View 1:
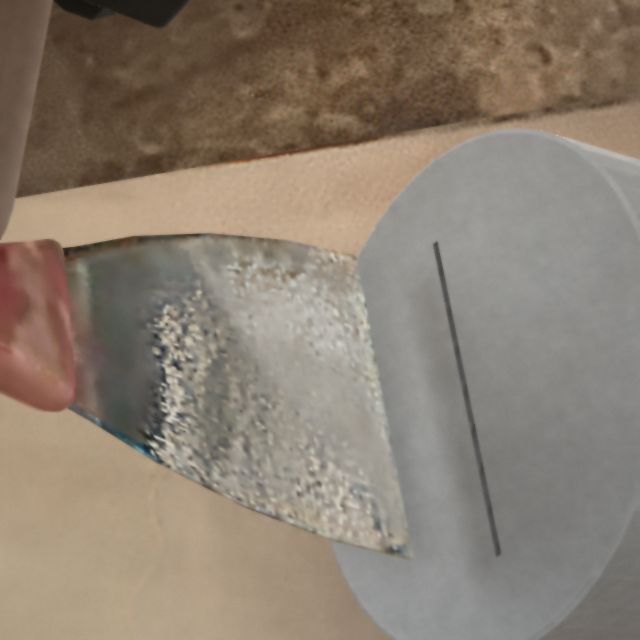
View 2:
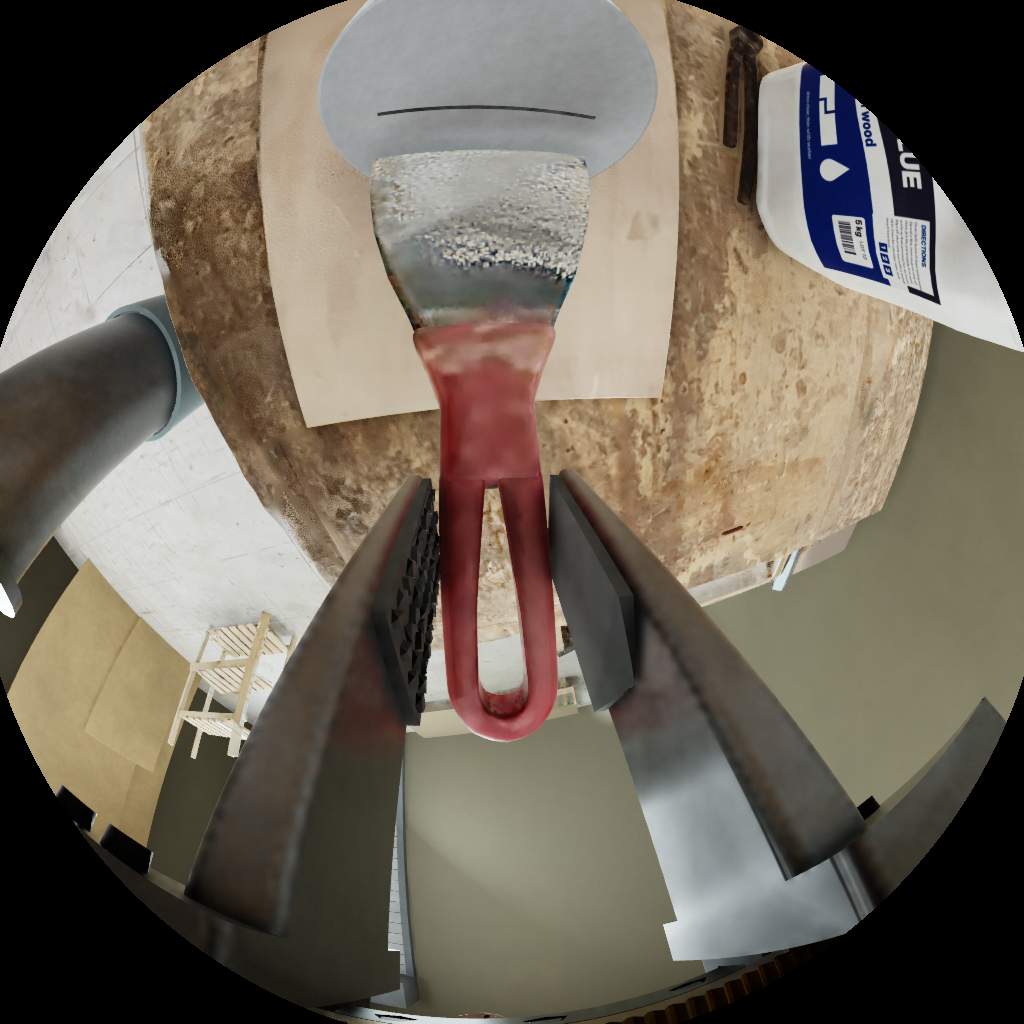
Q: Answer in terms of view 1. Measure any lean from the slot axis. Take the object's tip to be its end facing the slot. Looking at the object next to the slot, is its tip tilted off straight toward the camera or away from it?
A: Its tip is tilted off away from the camera.
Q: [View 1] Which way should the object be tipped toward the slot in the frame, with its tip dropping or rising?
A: rising
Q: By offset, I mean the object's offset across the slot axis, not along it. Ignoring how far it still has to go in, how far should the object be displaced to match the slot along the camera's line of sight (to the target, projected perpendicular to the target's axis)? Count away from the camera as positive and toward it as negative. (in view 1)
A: -13 mm
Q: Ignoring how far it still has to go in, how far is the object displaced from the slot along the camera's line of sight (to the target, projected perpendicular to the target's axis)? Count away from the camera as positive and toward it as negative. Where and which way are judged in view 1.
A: +13 mm
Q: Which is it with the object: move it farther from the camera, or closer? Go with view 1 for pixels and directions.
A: Move it closer to the camera, 13 mm.
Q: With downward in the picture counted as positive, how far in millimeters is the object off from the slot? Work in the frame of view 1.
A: +5 mm
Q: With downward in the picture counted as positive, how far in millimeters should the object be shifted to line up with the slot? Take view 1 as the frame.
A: -5 mm
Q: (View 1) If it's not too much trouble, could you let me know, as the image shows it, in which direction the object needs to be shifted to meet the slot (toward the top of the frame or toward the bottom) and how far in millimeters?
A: Toward the top of the frame, 5 mm
